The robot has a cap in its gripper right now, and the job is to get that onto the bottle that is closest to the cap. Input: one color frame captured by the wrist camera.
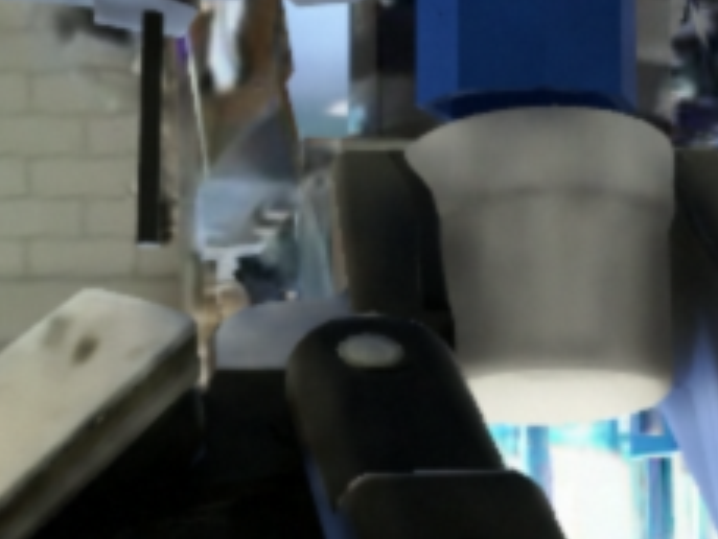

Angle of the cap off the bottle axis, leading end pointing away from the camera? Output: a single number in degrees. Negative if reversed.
12.9
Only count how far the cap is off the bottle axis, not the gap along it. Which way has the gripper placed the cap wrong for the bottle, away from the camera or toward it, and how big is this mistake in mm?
Away from the camera, 4.7 mm.
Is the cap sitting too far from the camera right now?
Yes
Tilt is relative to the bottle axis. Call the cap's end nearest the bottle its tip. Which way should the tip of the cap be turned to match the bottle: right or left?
Right
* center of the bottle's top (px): [526, 107]
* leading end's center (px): [534, 159]
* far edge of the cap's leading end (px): [536, 207]
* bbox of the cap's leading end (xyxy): [399, 104, 673, 208]
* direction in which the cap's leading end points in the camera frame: [0.01, -0.91, 0.40]
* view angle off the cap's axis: 67.7 degrees
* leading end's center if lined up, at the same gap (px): [526, 151]
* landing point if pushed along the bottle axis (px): [534, 117]
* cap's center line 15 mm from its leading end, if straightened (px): [535, 320]
